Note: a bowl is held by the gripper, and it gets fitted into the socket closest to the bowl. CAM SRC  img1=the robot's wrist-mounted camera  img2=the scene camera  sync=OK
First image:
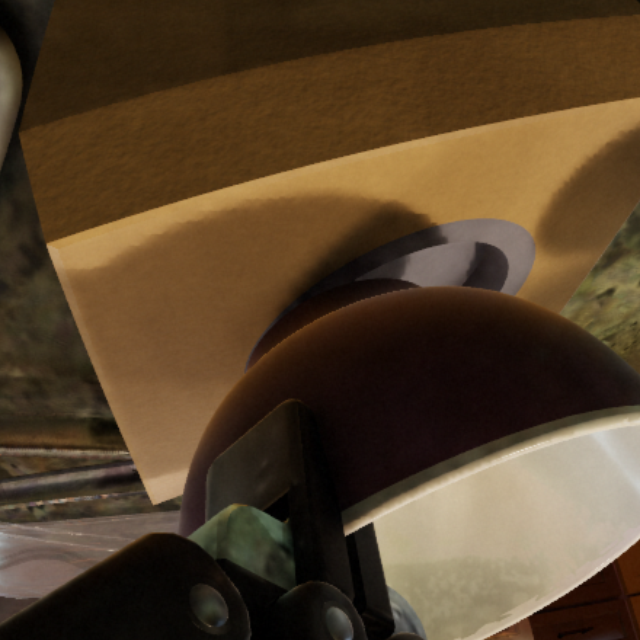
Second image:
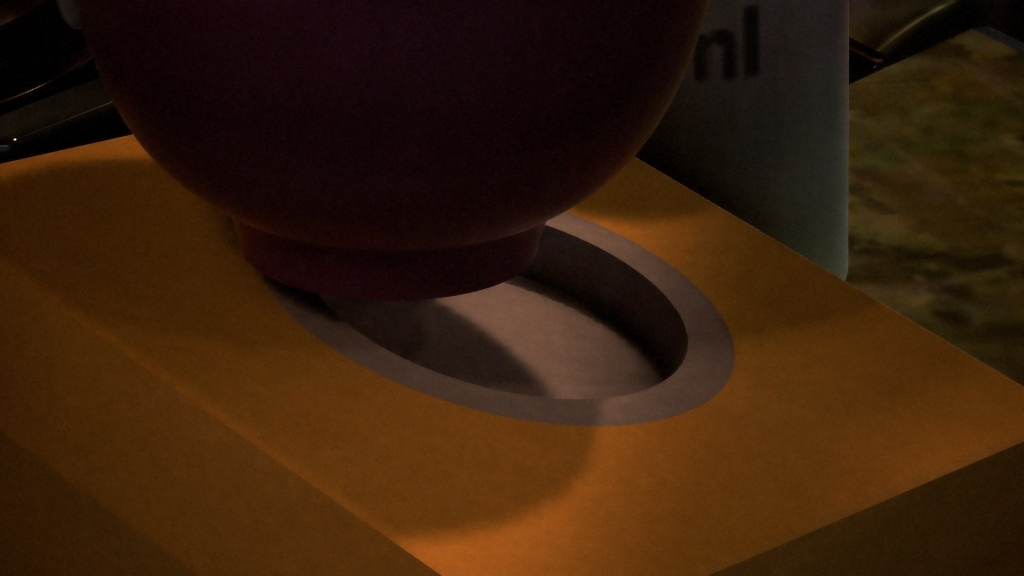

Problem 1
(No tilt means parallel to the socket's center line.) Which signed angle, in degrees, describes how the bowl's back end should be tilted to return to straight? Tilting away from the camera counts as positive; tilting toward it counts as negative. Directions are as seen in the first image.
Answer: +13°
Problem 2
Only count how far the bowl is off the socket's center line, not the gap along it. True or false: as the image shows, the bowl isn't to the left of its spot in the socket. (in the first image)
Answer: False
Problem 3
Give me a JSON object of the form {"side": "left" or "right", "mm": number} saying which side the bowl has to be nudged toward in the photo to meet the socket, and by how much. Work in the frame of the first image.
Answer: {"side": "right", "mm": 14.9}
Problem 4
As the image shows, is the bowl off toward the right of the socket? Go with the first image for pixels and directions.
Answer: No
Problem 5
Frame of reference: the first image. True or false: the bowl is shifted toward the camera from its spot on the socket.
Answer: True
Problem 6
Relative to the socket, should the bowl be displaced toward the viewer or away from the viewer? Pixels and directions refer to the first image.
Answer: Away from the viewer
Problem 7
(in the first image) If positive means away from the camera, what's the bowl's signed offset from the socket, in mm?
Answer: -17.4 mm
